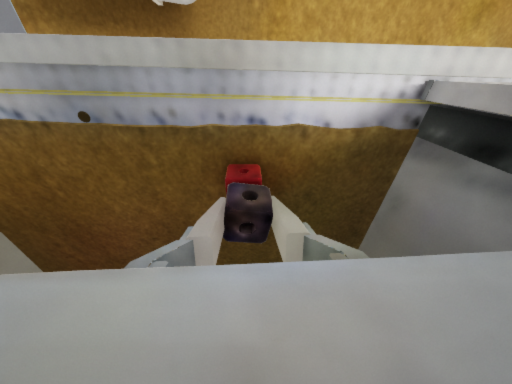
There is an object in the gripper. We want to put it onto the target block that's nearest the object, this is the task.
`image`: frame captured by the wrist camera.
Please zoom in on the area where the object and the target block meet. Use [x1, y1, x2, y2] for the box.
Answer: [210, 150, 310, 250]
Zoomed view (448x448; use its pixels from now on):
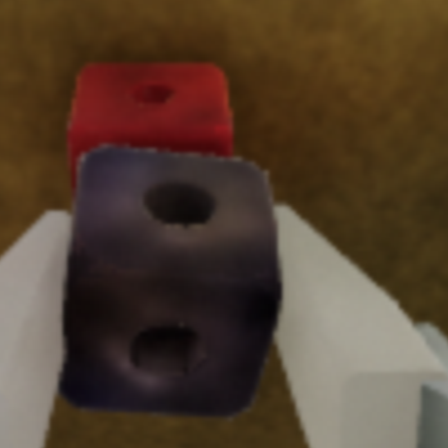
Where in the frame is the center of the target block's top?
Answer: (152, 202)
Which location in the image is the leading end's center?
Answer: (163, 220)
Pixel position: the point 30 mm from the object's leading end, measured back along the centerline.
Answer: (167, 332)
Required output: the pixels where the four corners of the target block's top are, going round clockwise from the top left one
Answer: (69, 135), (231, 134), (226, 261), (79, 263)
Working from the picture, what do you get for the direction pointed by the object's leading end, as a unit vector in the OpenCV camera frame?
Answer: [-0.06, -0.58, 0.81]
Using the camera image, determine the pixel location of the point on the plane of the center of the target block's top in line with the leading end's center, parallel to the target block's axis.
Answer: (163, 187)
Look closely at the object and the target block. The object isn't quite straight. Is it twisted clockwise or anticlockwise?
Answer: clockwise
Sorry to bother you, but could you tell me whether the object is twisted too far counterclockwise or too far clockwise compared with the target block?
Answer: Clockwise
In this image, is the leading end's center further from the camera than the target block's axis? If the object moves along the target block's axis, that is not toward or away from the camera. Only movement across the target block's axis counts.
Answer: No
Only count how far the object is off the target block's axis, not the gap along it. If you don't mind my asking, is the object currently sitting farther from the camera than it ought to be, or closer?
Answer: closer
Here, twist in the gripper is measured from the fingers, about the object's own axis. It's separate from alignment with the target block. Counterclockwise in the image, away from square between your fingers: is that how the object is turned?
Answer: No
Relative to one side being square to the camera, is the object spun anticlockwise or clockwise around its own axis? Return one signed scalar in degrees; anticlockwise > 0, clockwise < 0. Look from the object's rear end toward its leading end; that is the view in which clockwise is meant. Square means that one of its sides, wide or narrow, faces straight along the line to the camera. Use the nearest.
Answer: -9
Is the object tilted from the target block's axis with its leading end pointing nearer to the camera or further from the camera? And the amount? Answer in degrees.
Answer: Nearer, 2 degrees
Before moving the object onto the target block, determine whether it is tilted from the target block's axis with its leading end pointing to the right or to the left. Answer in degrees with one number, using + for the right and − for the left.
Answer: 0
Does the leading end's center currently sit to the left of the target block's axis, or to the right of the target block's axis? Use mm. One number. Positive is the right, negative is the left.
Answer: +2.3
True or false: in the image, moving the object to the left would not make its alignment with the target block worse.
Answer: True
